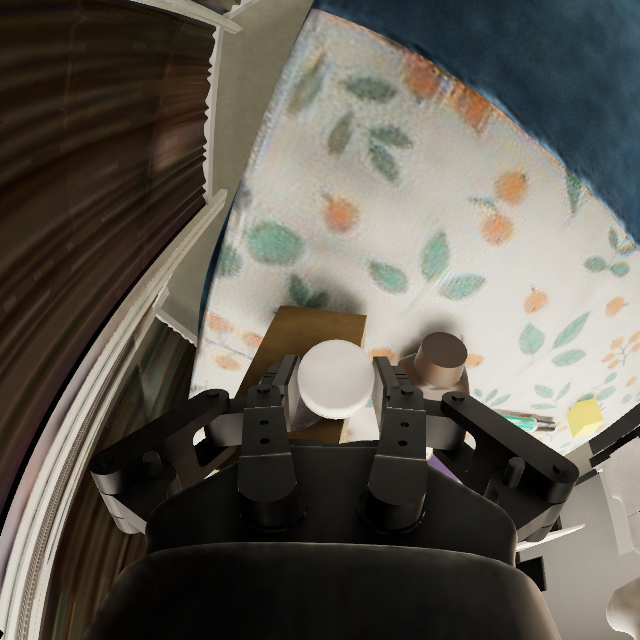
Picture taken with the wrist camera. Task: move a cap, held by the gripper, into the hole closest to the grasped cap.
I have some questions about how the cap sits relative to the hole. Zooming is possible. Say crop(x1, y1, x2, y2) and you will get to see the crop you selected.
crop(220, 290, 460, 530)
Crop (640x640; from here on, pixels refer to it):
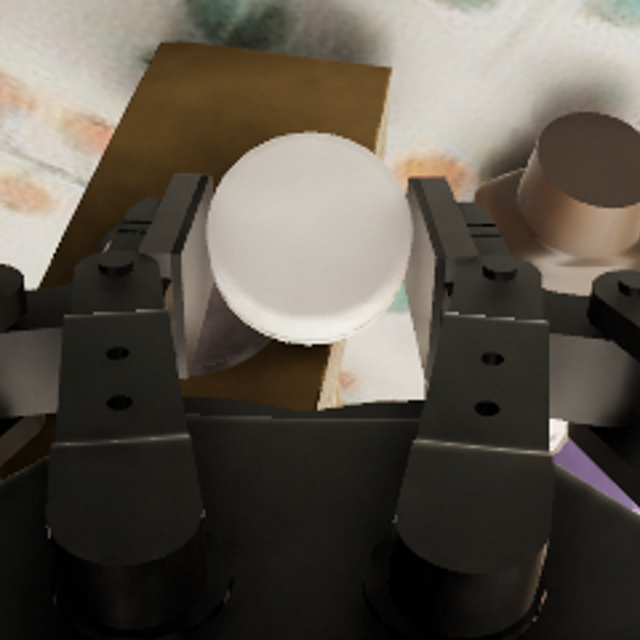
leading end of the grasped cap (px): [309, 247]
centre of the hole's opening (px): [188, 280]
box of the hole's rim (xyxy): [90, 203, 289, 368]
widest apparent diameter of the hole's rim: 199 px
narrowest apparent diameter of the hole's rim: 163 px
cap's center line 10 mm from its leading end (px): [309, 232]
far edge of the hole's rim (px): [185, 203]
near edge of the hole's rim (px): [193, 368]
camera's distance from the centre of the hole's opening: 17.0 cm
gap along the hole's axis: 9.4 mm
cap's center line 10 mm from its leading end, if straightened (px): [309, 214]
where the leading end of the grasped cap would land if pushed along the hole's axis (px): [309, 275]

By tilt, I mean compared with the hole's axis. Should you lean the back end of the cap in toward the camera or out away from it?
away

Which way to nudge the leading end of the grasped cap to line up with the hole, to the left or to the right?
left
